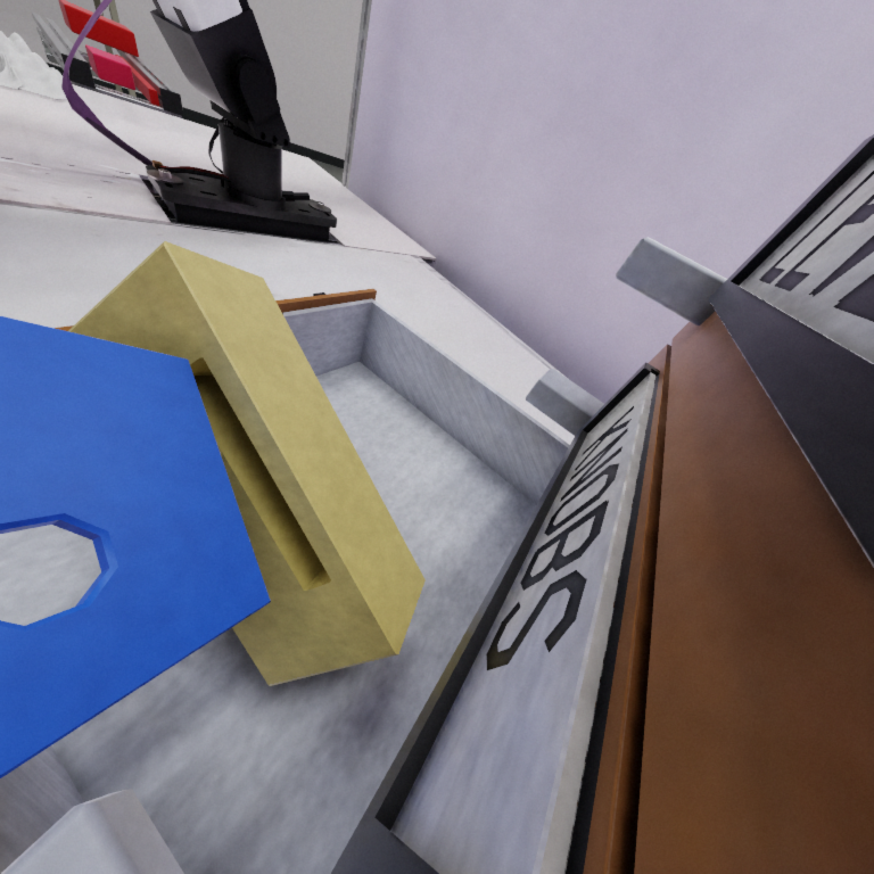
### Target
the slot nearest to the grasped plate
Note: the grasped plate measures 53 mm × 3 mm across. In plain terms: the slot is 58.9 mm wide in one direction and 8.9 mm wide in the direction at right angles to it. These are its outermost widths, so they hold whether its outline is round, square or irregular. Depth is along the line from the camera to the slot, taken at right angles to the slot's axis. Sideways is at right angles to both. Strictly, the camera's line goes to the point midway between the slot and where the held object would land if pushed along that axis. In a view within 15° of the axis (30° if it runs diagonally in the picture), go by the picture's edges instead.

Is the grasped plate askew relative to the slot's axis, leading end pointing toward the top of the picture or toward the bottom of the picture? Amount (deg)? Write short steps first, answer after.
Leading end at (223, 477)
20 mm back along its center line: (89, 495)
If it were straight, that would be at (100, 525)
The difference has a component of 33.0 px toward the top of the picture
At about 7.29 px/mm, that's 33.0 / 7.29 = 4.5 mm
Its rear end leans asin(4.5 / 20) = 13° that way, so its leading end points toward the bottom of the picture
=> down, 13 degrees
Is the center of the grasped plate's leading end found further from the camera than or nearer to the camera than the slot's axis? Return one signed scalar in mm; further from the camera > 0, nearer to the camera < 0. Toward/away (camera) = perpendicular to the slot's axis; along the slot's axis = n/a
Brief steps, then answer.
Leading end at (223, 477), slot at (256, 481)
Gap along the axis ≈ 8.3 mm
Pushed straight in, it lands at (254, 464)
Its miss has a component of 6.3 px nearer to the camera
Scale that way ≈ 3.47 px/mm
Offset = 6.3 / 3.47 = 1.8 mm
=> -1.8
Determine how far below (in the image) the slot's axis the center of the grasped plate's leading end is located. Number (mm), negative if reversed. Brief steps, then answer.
Leading end at (223, 477), slot at (256, 481)
Gap along the axis ≈ 8.3 mm
Pushed straight in, it lands at (254, 464)
Its miss has a component of 15.7 px toward the top of the picture
Scale that way ≈ 4.37 px/mm
Offset = 15.7 / 4.37 = 3.6 mm
=> -3.6
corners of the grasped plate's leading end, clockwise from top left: (179, 365), (189, 358), (272, 601), (260, 605)
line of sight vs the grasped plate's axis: 51 degrees
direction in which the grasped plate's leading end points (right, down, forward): [0.27, 0.00, 0.96]
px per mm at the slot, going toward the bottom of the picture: 4.3
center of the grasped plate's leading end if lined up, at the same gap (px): (225, 495)
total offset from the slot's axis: 4.0 mm
